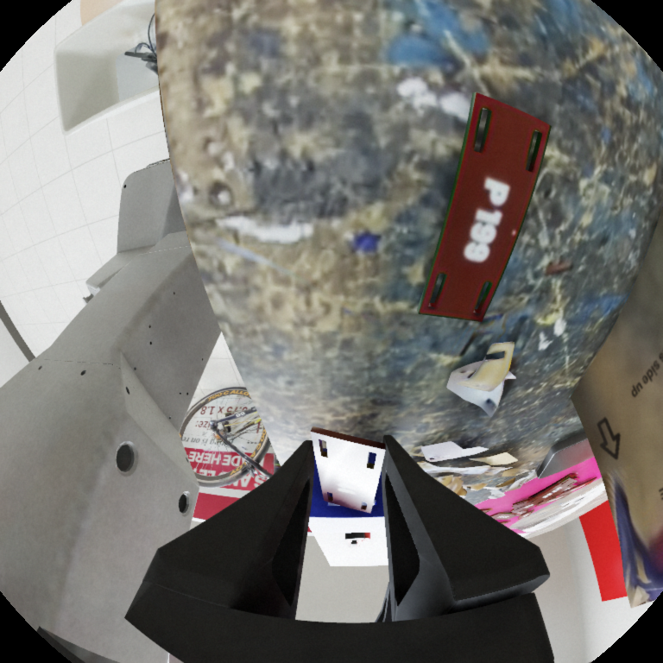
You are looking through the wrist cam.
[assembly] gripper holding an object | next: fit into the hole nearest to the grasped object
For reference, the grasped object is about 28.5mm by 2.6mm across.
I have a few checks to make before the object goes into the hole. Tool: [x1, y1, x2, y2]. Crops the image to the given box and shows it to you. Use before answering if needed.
[280, 400, 400, 520]
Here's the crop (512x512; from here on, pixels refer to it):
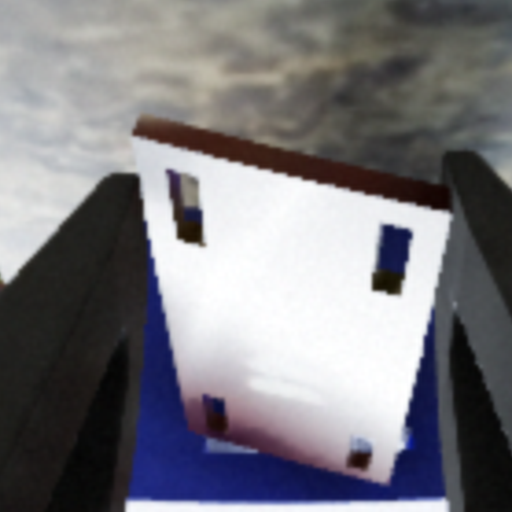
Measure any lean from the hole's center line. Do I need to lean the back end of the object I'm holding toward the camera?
Yes.
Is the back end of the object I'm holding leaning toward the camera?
No.
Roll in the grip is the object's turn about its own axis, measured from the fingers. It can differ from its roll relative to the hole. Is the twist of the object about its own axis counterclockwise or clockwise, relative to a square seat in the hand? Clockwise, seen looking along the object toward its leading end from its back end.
clockwise
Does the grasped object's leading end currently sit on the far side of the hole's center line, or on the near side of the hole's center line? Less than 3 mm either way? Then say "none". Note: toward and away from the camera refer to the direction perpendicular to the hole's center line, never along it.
none
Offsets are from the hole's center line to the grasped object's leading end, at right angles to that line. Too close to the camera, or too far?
Too close.
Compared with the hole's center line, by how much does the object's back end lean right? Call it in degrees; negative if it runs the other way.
-1
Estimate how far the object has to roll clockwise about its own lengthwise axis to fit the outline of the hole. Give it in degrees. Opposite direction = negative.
-17
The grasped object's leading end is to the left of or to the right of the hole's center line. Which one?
left
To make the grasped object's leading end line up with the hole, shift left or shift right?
right
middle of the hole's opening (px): (309, 441)
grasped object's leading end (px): (290, 451)
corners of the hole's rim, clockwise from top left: (205, 430), (412, 427), (413, 449), (204, 451)
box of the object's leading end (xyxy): [189, 415, 392, 484]
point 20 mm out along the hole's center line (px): (313, 400)
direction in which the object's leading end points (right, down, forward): [0.04, 0.79, 0.61]
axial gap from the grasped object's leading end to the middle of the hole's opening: 2.6 mm
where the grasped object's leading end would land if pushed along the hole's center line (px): (289, 455)
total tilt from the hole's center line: 3°
